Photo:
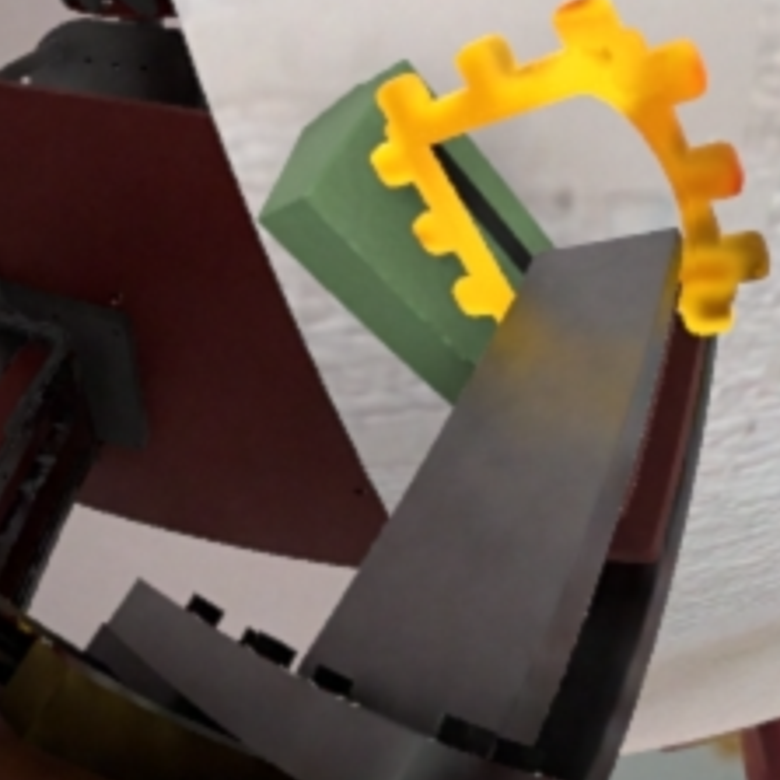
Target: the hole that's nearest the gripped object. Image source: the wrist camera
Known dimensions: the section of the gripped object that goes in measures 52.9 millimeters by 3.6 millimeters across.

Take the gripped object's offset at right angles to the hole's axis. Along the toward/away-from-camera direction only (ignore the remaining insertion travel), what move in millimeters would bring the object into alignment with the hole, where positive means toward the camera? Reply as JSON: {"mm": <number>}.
{"mm": -34.0}
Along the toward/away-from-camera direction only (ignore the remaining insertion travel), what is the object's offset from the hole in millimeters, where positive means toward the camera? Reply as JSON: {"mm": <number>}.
{"mm": 34.0}
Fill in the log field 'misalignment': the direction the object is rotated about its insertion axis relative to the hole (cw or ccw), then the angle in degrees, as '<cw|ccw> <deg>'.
cw 9
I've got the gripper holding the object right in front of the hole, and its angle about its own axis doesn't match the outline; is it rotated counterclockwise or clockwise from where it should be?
It's rotated 9° clockwise from where it should be.
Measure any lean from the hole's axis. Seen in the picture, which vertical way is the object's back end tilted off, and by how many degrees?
Down, 5°
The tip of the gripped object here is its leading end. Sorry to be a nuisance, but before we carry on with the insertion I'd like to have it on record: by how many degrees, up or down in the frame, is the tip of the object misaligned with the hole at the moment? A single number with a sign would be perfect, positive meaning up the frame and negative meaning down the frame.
+5°
